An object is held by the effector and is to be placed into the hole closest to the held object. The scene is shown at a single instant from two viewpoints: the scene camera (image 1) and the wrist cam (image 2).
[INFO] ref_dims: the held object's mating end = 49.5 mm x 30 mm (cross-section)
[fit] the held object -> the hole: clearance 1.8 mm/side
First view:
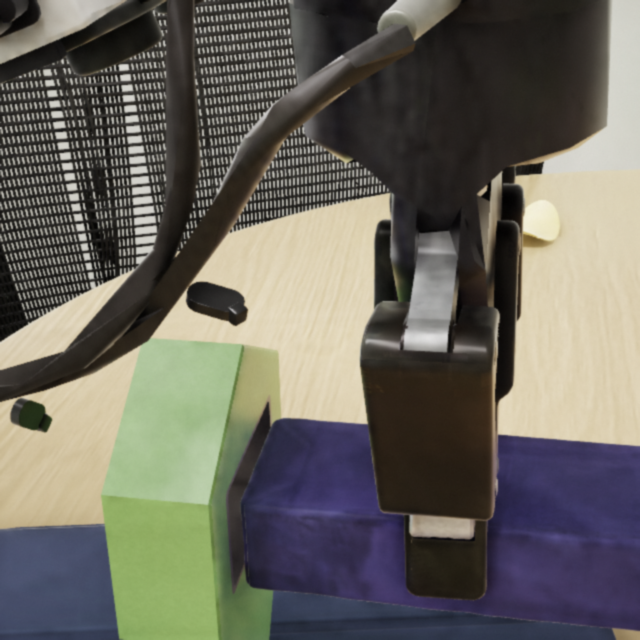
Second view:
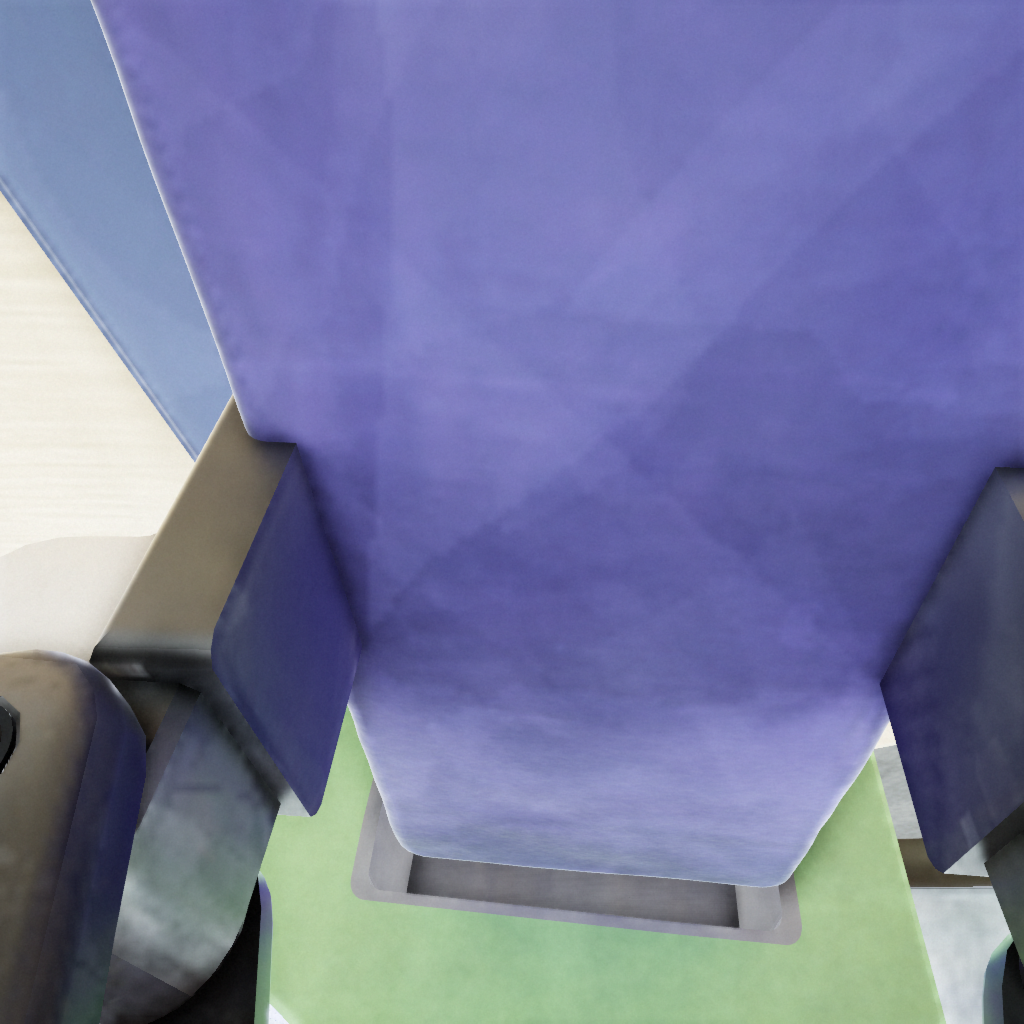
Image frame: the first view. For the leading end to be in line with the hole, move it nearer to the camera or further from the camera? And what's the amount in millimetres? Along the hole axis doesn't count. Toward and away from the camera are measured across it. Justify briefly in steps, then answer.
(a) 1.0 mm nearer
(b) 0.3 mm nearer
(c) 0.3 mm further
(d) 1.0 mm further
The first view: leading end at (257,498), hole at (252,489)
The second view: leading end at (589,767), hole at (572,783)
Let g be the gap along the axis, d the offset away from the first view's camera, and s the offset downward in the first view
s ≈ 2.5 mm
In the first view it looks 1.8 mm out along the axis: 0.98 g + 0.21 d = 1.8
In the second view it looks 2.3 mm across the axis (right is positive): -0.8 d + 0.61 s = 2.3
Solving: g = 2.0 mm, d = -1.0 mm
So: d
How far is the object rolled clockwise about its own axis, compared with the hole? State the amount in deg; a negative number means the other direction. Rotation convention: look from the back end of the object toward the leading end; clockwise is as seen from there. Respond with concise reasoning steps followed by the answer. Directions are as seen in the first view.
Across its leading end, its midline runs from (255,457) to (259,537)
Matched to the hole, that would run from (255,457) to (259,537)
So it's rolled about 0°
So: 0
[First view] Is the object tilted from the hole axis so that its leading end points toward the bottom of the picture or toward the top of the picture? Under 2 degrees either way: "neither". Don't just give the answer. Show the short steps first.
Leading end at (257,498)
50 mm back along its center line: (423,513)
If it were straight, that would be at (423,512)
The difference has a component of 0.9 px toward the bottom of the picture
At about 3.45 px/mm, that's 0.9 / 3.45 = 0.3 mm
Its back end leans asin(0.3 / 50) = 0° that way
So: neither
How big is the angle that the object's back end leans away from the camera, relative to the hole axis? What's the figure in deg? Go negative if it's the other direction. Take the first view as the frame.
-1
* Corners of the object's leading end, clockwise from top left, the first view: (272,417), (276,494), (241,584), (236,502)
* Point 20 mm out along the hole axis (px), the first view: (317,494)
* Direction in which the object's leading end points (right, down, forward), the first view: [-0.98, -0.07, 0.18]
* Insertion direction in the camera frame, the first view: [-0.98, -0.06, 0.17]
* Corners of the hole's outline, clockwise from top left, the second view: (413,670), (749,692), (785,932), (361,891)
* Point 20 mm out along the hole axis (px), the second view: (574,708)
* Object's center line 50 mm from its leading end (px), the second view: (609,513)
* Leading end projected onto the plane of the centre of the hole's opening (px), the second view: (589,774)
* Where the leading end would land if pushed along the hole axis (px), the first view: (250,497)
